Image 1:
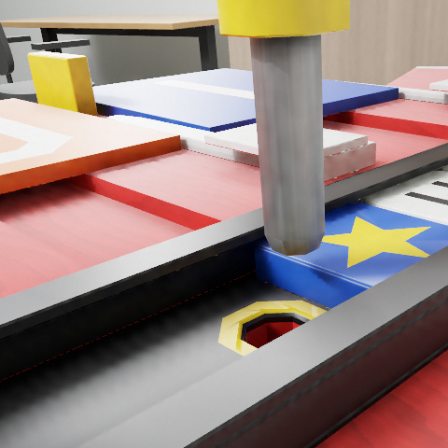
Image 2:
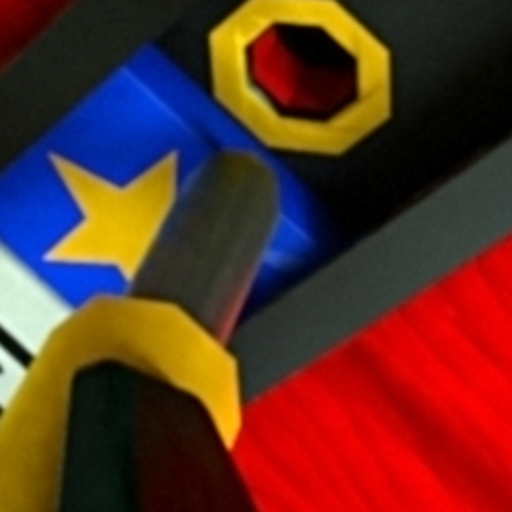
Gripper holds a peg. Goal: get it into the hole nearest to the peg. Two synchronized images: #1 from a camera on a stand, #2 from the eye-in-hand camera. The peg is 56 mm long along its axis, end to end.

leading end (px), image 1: (295,246)
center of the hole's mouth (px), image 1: (278,327)
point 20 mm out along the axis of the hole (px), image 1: (272,202)
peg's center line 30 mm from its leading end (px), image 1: (285,30)
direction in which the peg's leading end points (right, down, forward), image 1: [0.04, 0.85, 0.52]
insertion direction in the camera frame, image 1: [0.03, 0.87, 0.50]
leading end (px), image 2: (242,179)
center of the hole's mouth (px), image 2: (299,75)
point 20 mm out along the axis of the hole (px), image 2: (242,187)
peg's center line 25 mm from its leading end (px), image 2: (163,337)
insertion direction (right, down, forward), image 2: [0.40, -0.46, 0.79]
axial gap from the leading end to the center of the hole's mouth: 11.0 mm
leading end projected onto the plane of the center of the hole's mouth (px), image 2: (272,120)
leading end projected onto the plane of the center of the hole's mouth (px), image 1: (297,309)

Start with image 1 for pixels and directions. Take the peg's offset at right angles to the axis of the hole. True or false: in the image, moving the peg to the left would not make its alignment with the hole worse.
True

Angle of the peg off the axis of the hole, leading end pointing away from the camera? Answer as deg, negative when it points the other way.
+1

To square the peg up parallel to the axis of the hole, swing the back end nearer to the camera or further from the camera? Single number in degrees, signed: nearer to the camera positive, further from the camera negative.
-1

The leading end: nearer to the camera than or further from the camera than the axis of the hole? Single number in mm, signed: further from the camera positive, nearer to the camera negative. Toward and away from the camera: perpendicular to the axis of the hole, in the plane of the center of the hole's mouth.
+5.7

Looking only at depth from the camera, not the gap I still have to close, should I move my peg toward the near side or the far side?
Toward the near side.

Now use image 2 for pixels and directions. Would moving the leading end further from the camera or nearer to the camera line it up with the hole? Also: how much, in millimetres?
nearer, 6.5 mm
